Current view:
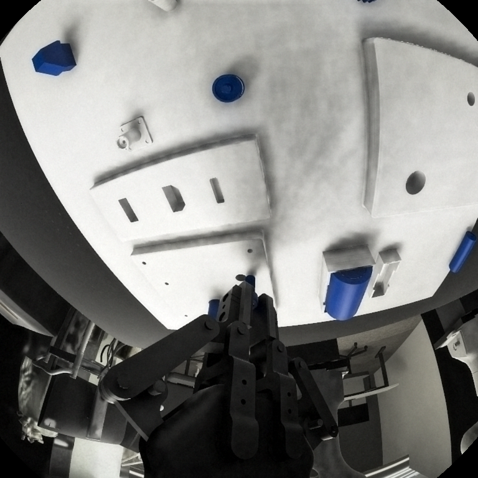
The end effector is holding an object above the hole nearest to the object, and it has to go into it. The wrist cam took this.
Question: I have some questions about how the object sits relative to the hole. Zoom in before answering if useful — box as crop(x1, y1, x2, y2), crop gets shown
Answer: crop(210, 230, 310, 330)
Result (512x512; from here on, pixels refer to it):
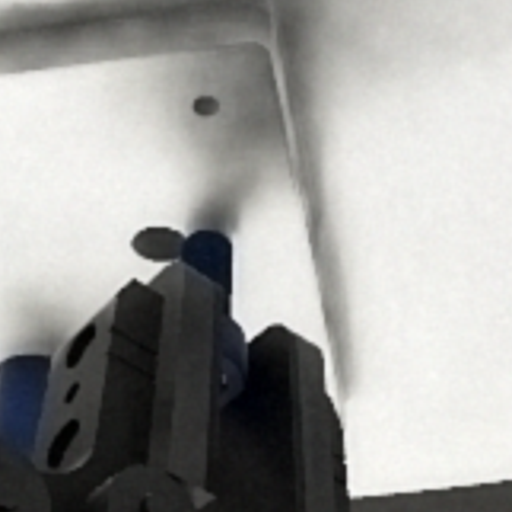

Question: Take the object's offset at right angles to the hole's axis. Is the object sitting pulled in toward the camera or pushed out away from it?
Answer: Pulled in toward the camera, 3.1 mm.

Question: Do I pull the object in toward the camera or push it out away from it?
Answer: Push it out away from the camera, 3.1 mm.
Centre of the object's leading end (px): (206, 247)
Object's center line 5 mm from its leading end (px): (205, 269)
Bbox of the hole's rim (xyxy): [132, 227, 187, 261]
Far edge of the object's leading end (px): (205, 267)
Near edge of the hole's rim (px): (160, 227)
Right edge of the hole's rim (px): (188, 246)
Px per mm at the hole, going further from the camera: 3.9
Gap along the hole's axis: 2.5 mm
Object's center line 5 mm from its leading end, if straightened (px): (205, 273)
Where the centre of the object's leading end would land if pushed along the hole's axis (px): (207, 234)
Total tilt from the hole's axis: 12°
